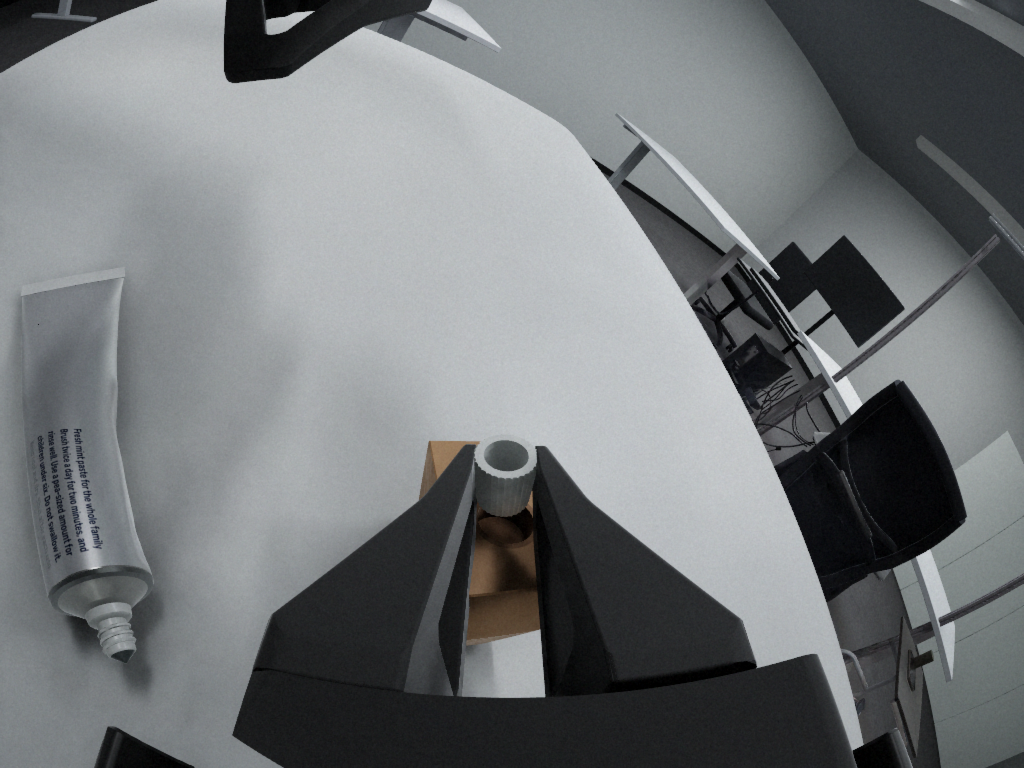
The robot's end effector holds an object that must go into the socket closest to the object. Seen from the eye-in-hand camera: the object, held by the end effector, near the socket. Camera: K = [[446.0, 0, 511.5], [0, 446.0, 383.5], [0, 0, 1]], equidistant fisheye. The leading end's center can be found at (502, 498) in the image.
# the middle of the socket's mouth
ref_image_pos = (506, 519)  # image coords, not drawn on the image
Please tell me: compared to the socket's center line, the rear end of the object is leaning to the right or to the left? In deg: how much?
10° left
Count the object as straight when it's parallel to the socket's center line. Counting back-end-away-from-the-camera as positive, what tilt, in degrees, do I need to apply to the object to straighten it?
3 degrees
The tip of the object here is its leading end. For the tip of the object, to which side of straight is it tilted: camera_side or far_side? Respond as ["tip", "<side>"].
["tip", "far_side"]
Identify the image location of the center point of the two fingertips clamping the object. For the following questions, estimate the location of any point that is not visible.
(505, 462)
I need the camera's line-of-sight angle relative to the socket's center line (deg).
40
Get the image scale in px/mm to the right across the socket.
3.5
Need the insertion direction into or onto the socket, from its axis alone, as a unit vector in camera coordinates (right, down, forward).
[-0.25, 0.80, 0.55]
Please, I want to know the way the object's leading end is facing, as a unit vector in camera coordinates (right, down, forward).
[-0.07, 0.82, 0.57]
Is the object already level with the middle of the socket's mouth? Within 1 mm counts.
no
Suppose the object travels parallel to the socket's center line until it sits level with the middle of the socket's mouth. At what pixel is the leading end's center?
(495, 516)
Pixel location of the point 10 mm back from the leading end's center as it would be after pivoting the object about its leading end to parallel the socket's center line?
(511, 473)
